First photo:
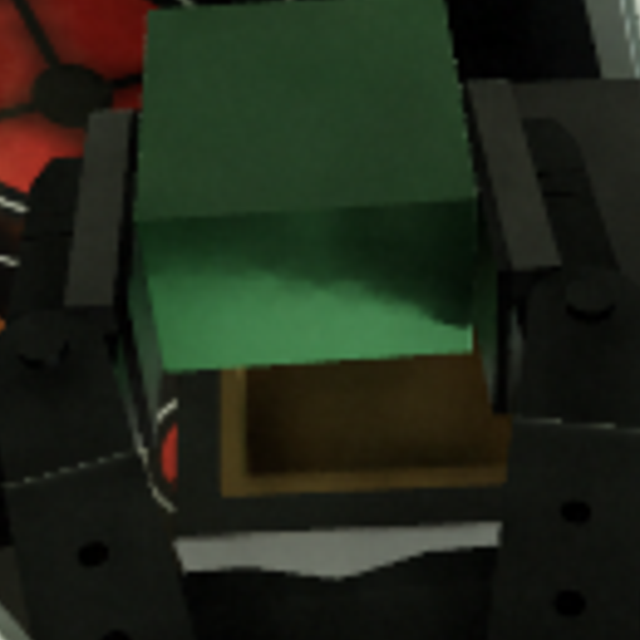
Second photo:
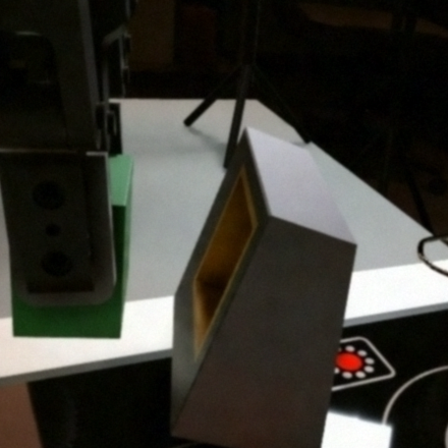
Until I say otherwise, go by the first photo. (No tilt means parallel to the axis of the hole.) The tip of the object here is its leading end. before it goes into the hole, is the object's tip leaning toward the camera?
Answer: yes
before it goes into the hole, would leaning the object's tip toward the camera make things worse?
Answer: yes
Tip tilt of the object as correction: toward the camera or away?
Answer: As correction, the tip should be tilted 15.5° away from the camera.
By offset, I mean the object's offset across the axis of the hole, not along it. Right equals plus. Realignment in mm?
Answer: 9 mm
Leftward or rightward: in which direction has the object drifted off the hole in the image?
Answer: Leftward
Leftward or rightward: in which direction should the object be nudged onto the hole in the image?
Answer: Rightward
